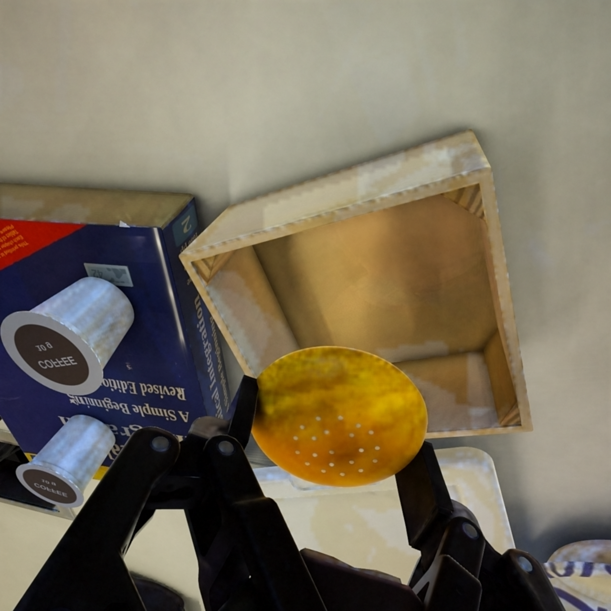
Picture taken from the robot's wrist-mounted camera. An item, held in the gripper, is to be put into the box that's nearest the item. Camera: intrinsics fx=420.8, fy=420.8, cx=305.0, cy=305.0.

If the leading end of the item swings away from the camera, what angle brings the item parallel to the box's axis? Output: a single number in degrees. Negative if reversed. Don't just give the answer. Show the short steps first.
Leading end at [335, 411]
20 mm back along its center line: [331, 450]
If it were straight, that would be at [327, 450]
The difference has a component of 0.6 px toward the camera
At about 1.64 px/mm, that's 0.6 / 1.64 = 0.4 mm
Its rear end leans asin(0.4 / 20) = 1° that way, so its leading end points away from the camera
Answer: -1

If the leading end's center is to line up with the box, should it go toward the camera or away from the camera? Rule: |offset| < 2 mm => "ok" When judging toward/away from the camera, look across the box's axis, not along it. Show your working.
Leading end at [335, 411], box at [360, 346]
Gap along the axis ≈ 31.1 mm
Pushed straight in, it lands at [346, 363]
Its miss has a component of 19.9 px away from the camera
Scale that way ≈ 1.61 px/mm
Offset = 19.9 / 1.61 = 12.4 mm
Answer: Toward

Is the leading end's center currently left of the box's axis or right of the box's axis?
Left

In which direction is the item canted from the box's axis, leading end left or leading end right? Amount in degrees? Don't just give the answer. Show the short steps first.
Leading end at [335, 411]
20 mm back along its center line: [331, 450]
If it were straight, that would be at [327, 450]
The difference has a component of 4.3 px right
At about 2.62 px/mm, that's 4.3 / 2.62 = 1.6 mm
Its rear end leans asin(1.6 / 20) = 5° that way, so its leading end points left
Answer: 5 degrees left

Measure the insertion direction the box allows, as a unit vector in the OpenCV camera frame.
[0.22, -0.54, 0.81]

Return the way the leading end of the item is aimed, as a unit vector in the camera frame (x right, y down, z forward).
[0.14, -0.54, 0.83]

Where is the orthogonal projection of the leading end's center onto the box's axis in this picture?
[352, 393]
